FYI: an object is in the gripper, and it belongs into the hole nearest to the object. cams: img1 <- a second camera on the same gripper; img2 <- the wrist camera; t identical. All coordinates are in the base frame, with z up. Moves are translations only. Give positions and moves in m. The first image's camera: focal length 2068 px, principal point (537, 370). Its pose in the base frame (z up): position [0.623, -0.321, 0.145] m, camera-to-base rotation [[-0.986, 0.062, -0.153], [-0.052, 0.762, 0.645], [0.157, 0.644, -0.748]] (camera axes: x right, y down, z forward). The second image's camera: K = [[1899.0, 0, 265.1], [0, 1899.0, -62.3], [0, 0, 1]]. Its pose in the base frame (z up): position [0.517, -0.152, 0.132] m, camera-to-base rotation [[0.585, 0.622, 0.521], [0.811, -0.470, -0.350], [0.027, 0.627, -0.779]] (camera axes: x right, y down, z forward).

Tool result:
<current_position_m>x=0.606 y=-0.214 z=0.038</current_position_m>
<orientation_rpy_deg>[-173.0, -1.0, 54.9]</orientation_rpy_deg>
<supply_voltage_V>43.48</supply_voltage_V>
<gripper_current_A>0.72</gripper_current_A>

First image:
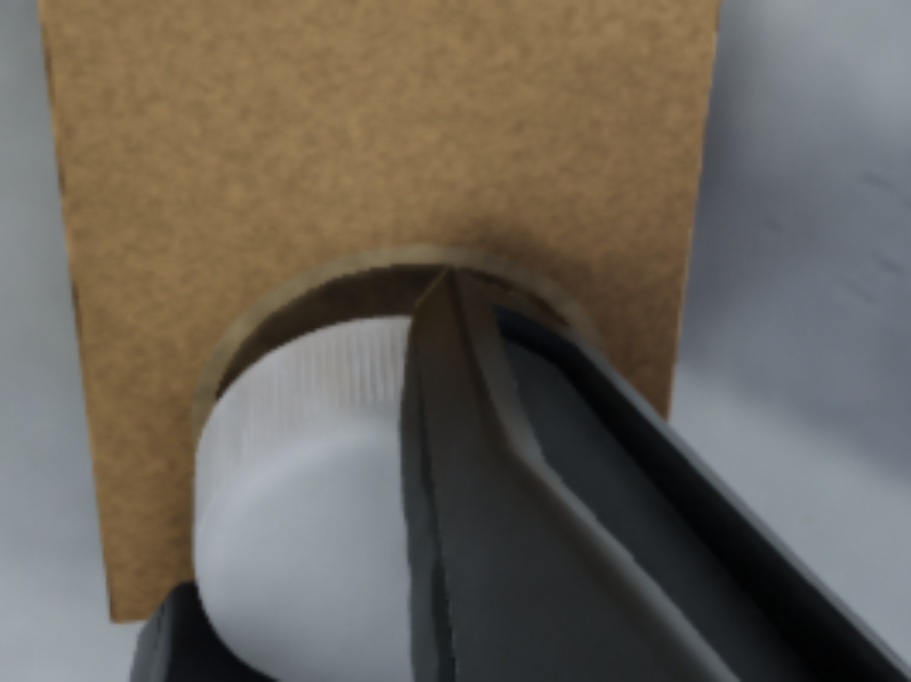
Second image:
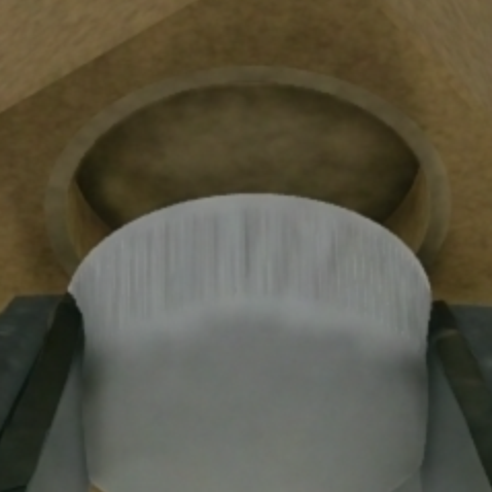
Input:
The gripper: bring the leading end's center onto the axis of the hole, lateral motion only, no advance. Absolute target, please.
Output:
x=0.604 y=-0.212 z=0.038

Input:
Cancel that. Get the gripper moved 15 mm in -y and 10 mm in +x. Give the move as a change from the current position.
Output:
x=0.010 y=-0.015 z=0.000
